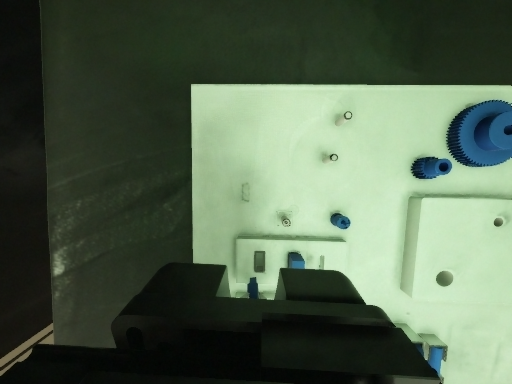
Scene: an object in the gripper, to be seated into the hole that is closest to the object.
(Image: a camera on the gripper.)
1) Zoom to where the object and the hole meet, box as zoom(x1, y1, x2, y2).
zoom(200, 210, 300, 310)
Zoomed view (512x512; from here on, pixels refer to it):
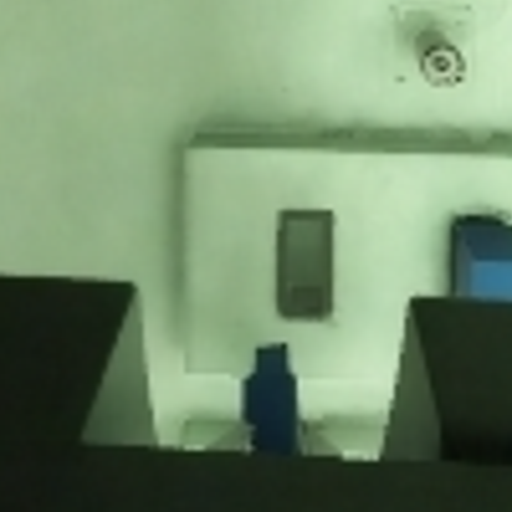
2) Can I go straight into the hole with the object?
Not yet. Turn the object 8.0 degrees clockwise, as seen from its rear end. Move the object 4 mm to the right and 17 mm nearer to the camera. Then slide it straight in.
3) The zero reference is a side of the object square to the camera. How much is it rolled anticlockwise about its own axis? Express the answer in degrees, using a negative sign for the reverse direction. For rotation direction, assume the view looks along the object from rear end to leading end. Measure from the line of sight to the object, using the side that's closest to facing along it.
9.4
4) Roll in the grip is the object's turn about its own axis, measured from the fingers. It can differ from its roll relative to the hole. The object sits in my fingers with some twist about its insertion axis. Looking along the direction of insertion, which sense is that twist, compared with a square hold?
Counterclockwise
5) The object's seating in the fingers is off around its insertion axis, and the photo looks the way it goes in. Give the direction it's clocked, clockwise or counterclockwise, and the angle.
counterclockwise, 9.1°
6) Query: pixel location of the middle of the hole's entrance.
[304, 264]
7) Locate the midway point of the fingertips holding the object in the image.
[272, 446]
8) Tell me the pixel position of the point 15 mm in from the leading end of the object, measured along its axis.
[275, 449]
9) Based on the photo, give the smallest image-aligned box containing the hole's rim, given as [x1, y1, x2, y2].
[286, 219, 323, 310]
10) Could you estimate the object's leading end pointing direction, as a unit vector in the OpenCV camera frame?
[0.02, -0.09, 1.00]
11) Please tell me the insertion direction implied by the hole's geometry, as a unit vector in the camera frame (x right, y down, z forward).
[0.03, -0.07, 1.00]
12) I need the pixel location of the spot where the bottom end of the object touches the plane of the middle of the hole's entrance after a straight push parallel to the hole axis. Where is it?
[280, 342]
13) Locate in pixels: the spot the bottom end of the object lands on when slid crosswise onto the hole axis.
[304, 304]
